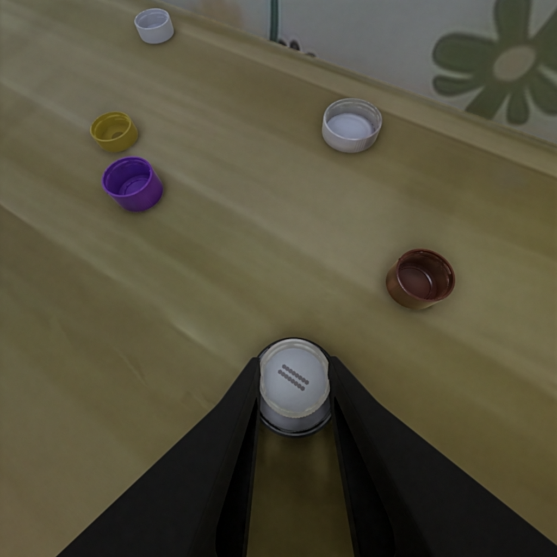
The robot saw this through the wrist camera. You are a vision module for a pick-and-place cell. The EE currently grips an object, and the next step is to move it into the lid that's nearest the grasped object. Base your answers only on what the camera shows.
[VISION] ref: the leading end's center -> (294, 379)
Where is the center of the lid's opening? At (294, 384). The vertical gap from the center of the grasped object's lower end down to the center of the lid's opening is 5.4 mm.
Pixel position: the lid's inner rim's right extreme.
(339, 384)
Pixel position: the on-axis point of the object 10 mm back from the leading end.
(294, 375)
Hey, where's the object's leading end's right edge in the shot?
(328, 379)
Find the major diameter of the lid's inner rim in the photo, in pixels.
96 px
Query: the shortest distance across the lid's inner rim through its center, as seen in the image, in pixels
89 px
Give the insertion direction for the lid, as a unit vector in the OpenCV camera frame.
[0.03, 0.35, 0.94]
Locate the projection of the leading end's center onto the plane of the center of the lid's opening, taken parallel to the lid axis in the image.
(293, 379)
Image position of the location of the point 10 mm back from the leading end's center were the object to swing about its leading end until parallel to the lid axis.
(294, 380)
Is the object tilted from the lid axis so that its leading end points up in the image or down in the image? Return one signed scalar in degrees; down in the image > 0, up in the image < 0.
11
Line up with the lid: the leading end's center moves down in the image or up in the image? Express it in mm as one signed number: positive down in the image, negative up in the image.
2
